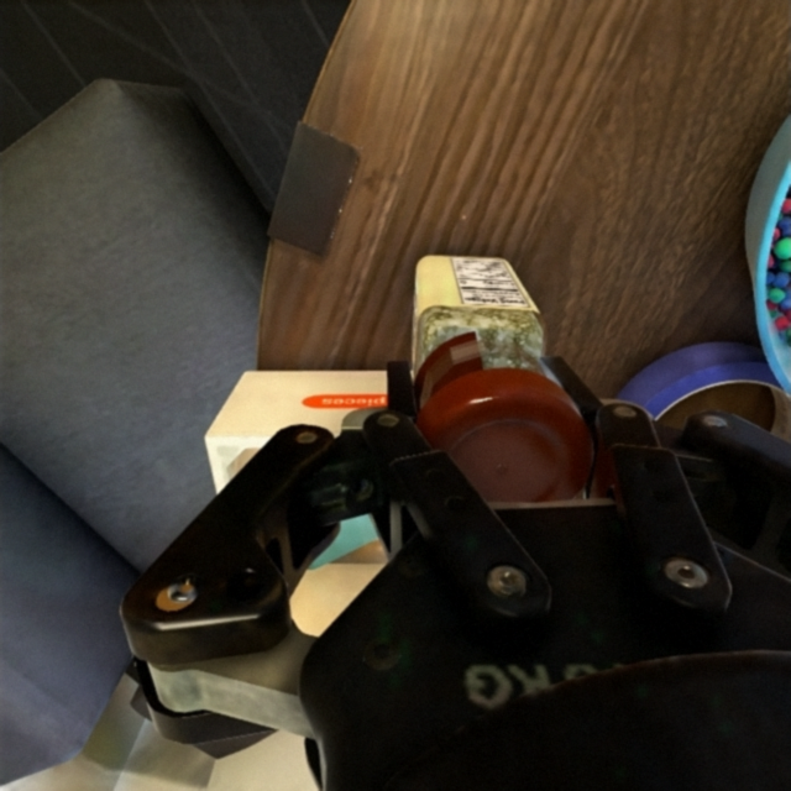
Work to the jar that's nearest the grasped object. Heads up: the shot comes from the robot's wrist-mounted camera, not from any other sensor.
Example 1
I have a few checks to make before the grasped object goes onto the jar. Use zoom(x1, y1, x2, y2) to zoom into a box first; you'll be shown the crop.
zoom(360, 210, 660, 510)
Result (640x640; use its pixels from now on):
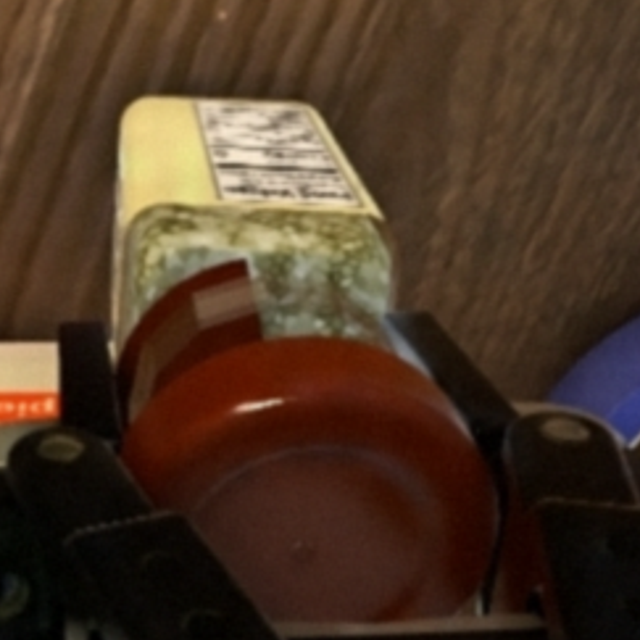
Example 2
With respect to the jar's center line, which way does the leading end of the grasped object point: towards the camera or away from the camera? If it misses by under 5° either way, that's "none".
none
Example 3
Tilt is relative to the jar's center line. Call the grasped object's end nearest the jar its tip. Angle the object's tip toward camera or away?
away
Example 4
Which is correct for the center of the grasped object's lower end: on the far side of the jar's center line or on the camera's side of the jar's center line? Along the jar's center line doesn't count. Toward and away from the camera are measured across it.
Camera's side
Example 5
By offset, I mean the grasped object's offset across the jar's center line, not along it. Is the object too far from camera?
No
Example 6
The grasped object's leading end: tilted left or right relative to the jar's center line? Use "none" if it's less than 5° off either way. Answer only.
none
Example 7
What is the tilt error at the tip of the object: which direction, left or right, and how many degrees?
Left, 2°
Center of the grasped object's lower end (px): (285, 493)
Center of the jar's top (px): (270, 427)
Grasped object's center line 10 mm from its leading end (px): (301, 544)
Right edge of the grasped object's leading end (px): (466, 446)
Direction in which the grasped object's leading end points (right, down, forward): [-0.04, -0.51, 0.86]
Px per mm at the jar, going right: 7.3
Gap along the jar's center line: 19.9 mm
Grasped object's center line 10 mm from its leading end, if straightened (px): (297, 541)
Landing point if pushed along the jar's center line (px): (265, 414)
